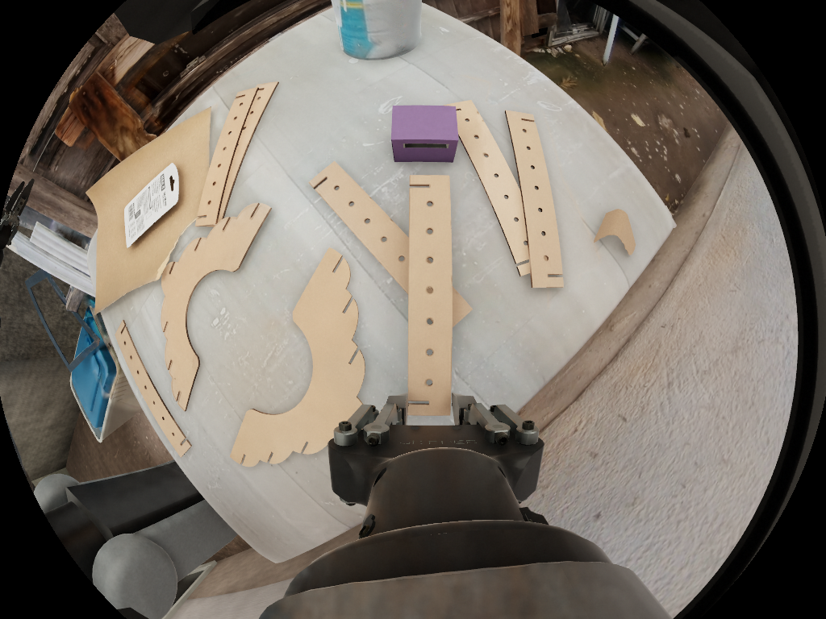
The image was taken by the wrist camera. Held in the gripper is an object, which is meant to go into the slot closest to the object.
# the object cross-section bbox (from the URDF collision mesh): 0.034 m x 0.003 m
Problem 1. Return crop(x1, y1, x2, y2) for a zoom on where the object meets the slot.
crop(350, 80, 570, 300)
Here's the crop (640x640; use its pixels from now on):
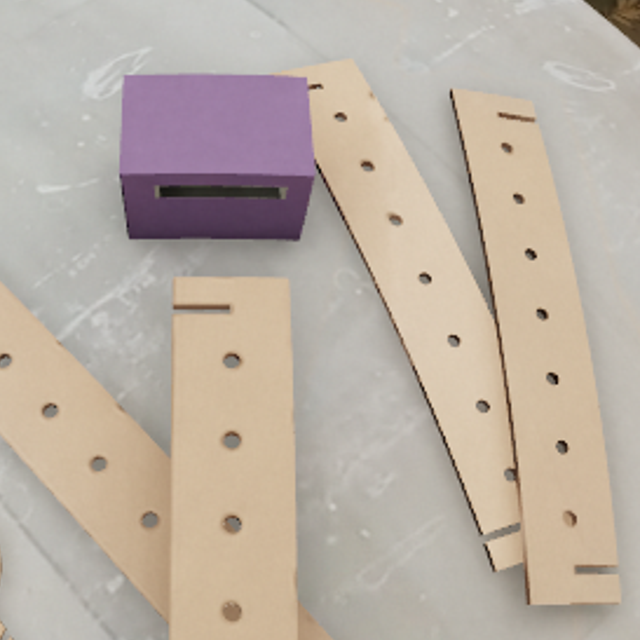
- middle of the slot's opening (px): [220, 191]
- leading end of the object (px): [230, 279]
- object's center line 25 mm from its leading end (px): [231, 355]
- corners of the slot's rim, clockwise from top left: [159, 186], [282, 187], [280, 198], [160, 197]
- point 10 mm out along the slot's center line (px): [221, 217]
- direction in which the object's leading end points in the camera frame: [0.01, -1.00, 0.04]
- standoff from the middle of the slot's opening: 32 mm
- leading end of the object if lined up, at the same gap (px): [222, 280]
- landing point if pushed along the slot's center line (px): [228, 190]
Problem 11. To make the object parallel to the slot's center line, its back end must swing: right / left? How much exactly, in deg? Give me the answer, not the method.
0 deg
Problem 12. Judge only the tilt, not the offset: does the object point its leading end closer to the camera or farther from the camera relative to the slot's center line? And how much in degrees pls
1 deg farther
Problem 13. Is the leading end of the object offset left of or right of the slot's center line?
right
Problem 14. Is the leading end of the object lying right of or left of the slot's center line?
right
